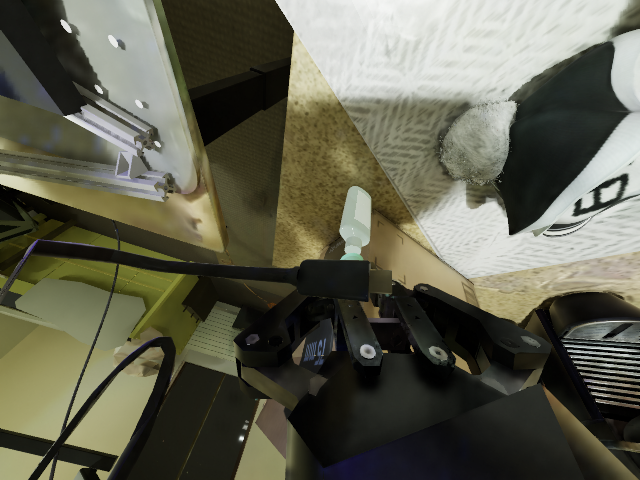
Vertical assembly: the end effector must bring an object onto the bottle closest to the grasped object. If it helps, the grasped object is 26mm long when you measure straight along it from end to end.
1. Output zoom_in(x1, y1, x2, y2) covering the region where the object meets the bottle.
zoom_in(300, 190, 400, 290)
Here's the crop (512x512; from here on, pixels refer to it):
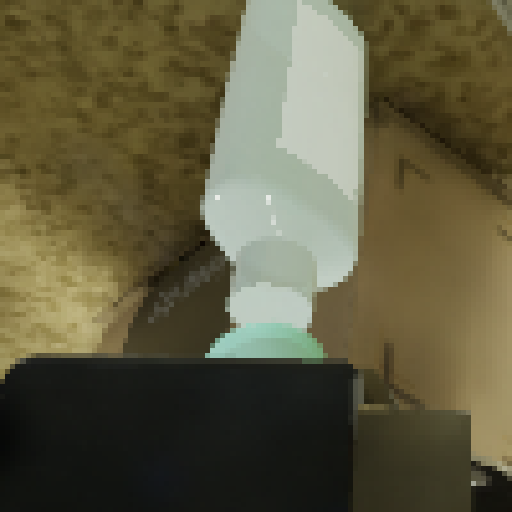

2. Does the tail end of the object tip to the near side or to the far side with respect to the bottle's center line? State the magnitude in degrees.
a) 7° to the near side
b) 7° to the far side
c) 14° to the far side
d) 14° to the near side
d

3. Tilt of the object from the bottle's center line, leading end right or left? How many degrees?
Left, 13°

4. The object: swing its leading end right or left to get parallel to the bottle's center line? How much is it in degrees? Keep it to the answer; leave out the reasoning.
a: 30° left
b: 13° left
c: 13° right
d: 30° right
c

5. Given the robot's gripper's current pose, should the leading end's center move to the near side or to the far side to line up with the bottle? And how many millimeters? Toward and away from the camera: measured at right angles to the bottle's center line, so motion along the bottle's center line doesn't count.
Far side, 12.0 mm
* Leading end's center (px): (263, 368)
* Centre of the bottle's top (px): (269, 311)
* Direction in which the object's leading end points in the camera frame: [0.00, -0.57, 0.82]
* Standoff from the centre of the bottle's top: 23.2 mm
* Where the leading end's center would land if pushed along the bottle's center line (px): (275, 274)
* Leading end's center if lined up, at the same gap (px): (257, 403)
